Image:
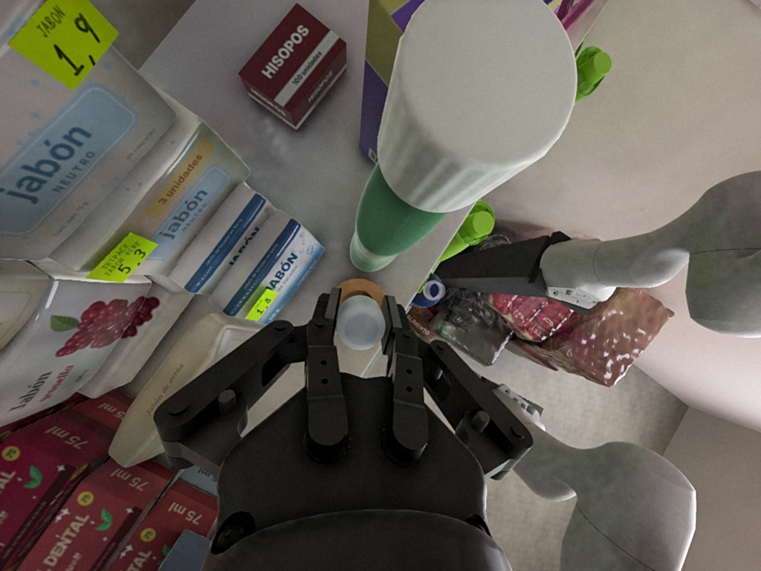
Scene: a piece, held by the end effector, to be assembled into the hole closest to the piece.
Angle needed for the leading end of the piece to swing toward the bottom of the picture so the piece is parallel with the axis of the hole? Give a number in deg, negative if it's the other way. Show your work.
Leading end at (359, 316)
20 mm back along its center line: (361, 327)
If it were straight, that would be at (361, 321)
The difference has a component of 6.6 px toward the bottom of the picture
At about 1.65 px/mm, that's 6.6 / 1.65 = 4.0 mm
Its tail end leans asin(4.0 / 20) = 12° that way, so its leading end points toward the top of the picture
So: 12

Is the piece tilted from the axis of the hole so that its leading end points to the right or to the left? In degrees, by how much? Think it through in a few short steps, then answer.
Leading end at (359, 316)
20 mm back along its center line: (361, 327)
If it were straight, that would be at (361, 321)
The difference has a component of 0.8 px to the left
At about 1.65 px/mm, that's 0.8 / 1.65 = 0.5 mm
Its tail end leans asin(0.5 / 20) = 1° that way, so its leading end points to the right
So: 1° right
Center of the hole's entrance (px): (358, 308)
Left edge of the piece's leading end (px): (336, 316)
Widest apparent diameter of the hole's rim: 38 px
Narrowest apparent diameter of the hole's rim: 37 px
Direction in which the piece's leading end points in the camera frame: [-0.13, -0.22, 0.97]

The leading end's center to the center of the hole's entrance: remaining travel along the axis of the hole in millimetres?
Can't tell exactly when looking along the axis: roughly 34 to 56 mm. A side view would settle it.
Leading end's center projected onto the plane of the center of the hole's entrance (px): (356, 310)
